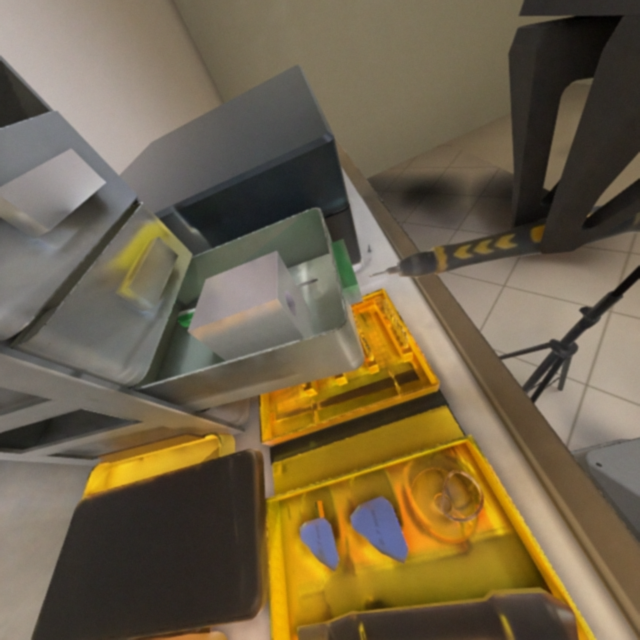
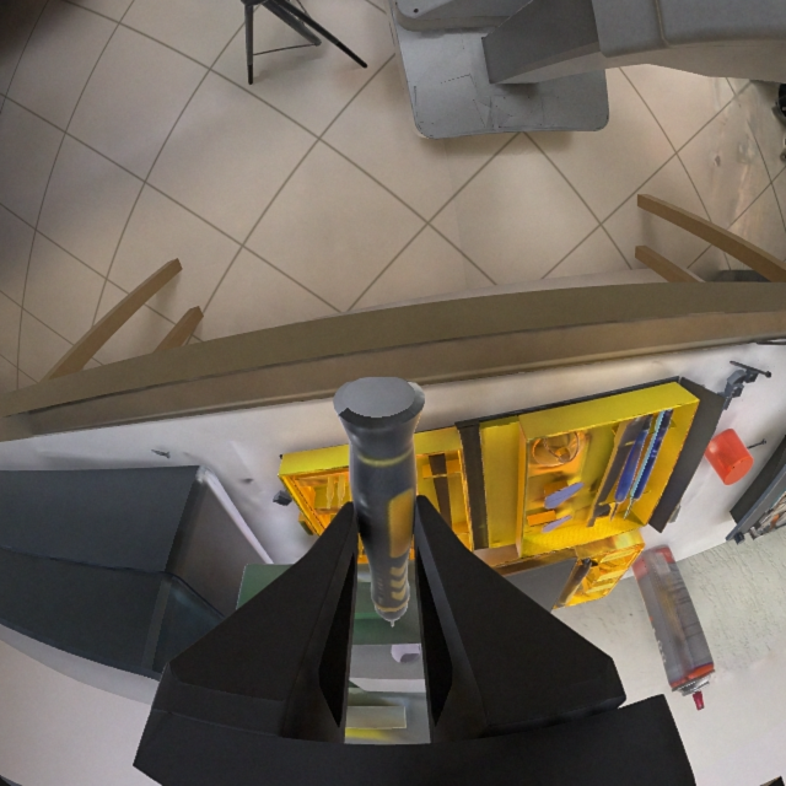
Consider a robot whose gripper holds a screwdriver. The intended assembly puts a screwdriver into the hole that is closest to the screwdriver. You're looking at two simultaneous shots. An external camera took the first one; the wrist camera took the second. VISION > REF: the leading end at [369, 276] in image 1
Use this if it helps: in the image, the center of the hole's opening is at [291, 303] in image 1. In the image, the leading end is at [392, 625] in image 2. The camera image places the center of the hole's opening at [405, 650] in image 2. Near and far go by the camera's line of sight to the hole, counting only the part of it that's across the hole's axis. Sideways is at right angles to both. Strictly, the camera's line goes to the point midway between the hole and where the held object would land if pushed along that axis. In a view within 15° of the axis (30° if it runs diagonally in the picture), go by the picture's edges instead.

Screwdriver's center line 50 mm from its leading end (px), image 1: [461, 255]
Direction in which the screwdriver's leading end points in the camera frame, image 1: [-0.96, 0.18, 0.20]
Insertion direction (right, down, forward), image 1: [-0.94, 0.32, 0.16]
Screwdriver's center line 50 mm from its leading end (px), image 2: [389, 578]
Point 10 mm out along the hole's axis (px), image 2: [403, 646]
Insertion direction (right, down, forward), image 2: [0.15, 0.78, 0.61]
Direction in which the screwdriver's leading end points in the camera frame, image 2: [0.02, 0.82, 0.58]
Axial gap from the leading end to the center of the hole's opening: 50.2 mm
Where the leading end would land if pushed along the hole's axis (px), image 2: [405, 649]
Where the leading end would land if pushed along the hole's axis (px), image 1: [291, 303]
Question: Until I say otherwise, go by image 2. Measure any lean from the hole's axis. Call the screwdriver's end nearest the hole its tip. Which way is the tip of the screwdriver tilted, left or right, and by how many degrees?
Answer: Left, 8.0 degrees
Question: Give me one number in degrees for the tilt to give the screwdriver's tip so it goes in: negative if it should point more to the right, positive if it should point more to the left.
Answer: -8.0°
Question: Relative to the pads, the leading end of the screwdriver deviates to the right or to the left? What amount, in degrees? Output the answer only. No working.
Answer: Right, 1.4°
